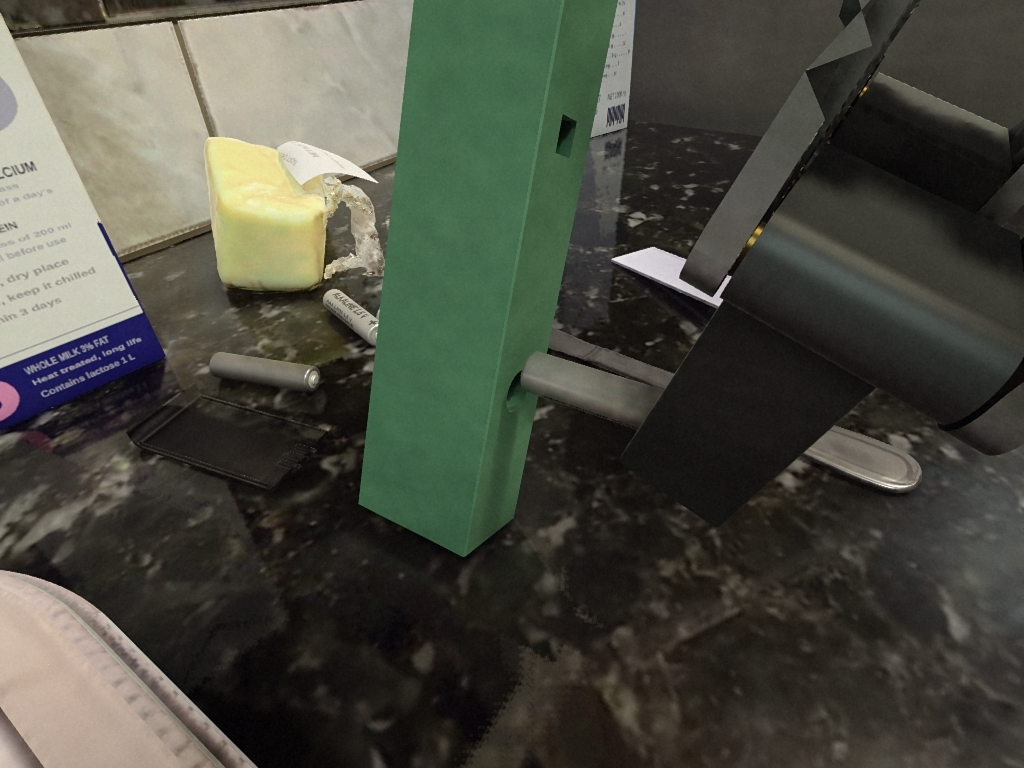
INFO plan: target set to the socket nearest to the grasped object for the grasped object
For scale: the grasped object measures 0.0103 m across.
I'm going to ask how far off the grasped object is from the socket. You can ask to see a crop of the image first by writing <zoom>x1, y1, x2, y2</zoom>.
<zoom>460, 210, 710, 460</zoom>
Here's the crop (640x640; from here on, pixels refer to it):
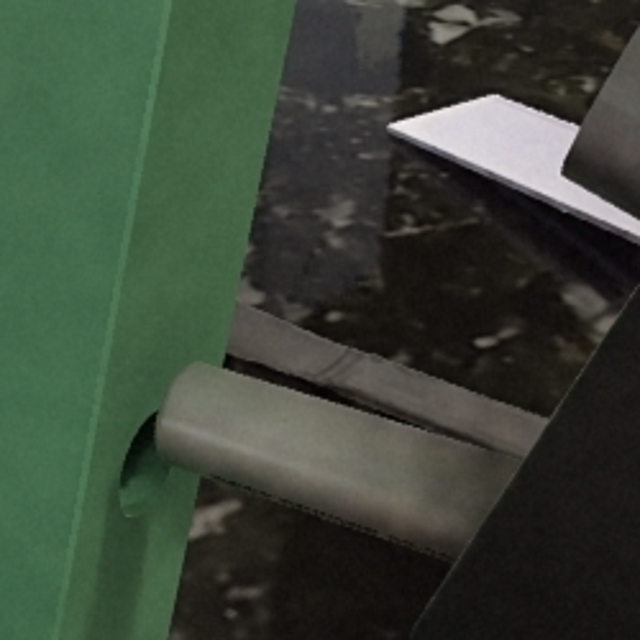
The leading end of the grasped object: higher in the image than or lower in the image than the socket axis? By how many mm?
Higher, 5.8 mm
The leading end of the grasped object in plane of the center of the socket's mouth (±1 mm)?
No
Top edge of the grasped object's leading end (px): (194, 359)
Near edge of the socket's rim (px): (125, 457)
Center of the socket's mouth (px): (148, 463)
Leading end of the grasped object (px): (177, 411)
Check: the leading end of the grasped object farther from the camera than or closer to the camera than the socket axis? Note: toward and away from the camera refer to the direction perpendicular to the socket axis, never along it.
Closer
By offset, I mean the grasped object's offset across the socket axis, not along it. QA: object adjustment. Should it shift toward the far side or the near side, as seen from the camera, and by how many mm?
Far side, 4.8 mm
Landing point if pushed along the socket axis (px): (147, 401)
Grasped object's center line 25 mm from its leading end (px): (423, 491)
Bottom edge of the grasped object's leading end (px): (159, 462)
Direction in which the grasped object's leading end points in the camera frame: [-0.86, -0.29, 0.42]
